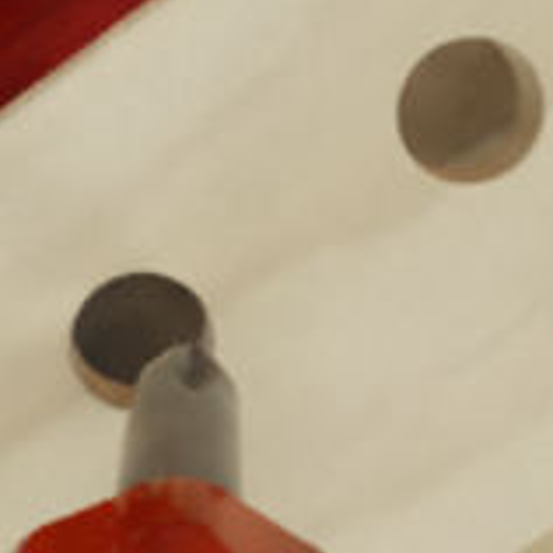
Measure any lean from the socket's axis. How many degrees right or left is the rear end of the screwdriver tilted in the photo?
7° left.
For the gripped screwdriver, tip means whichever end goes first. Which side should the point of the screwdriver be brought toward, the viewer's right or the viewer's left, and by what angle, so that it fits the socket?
The viewer's left, 7°
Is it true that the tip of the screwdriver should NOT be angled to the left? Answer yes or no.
no
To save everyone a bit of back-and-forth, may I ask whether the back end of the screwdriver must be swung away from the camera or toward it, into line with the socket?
Toward
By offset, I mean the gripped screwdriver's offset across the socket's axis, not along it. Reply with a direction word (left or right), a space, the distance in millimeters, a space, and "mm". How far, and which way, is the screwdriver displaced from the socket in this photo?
right 3.7 mm
